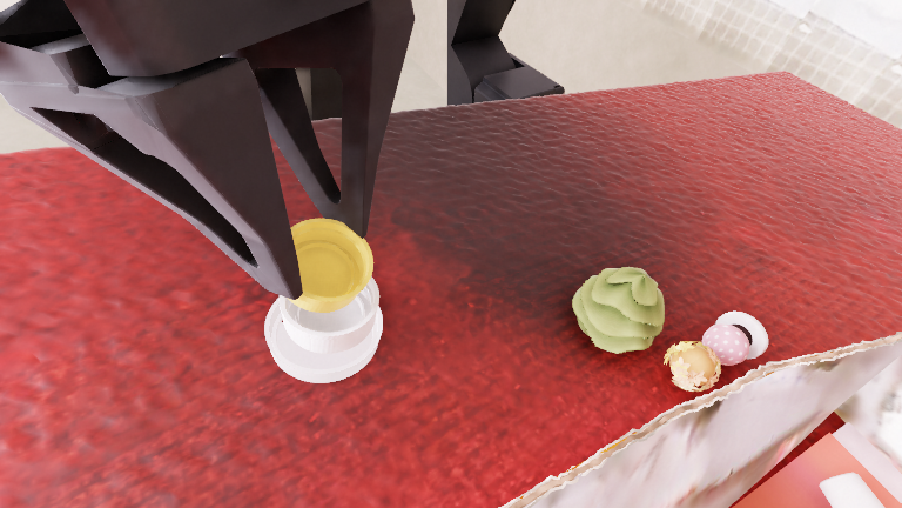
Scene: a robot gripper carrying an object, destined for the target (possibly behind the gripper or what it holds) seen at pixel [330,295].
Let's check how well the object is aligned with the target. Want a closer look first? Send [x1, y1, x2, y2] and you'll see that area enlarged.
[190, 210, 430, 450]
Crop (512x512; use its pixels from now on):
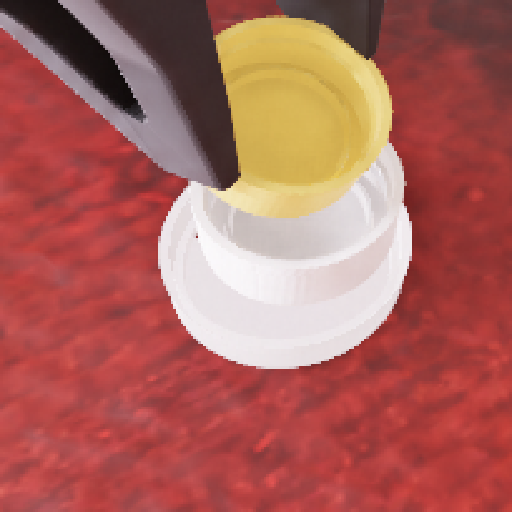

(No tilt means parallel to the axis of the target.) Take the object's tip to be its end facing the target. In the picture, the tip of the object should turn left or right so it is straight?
right

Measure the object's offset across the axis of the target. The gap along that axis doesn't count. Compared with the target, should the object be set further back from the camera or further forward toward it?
Further forward

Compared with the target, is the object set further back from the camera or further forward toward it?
Further back

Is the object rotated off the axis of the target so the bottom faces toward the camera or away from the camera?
Away

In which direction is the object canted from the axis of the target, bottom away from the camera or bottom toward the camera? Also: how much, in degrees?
14.2° away

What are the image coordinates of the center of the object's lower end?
(278, 137)

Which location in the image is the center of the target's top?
(300, 180)

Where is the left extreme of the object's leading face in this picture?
(183, 133)

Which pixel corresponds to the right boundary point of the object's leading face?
(365, 142)

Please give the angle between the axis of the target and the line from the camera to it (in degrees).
38.1

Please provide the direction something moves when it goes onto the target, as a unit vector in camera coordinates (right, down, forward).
[-0.19, 0.69, 0.70]

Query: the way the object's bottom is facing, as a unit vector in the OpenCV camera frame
[-0.41, 0.48, 0.77]

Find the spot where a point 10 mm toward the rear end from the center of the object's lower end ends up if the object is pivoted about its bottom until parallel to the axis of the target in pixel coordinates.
(276, 97)

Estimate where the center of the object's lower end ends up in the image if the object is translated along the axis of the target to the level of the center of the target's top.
(278, 153)

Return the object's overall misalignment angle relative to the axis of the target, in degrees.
17.8
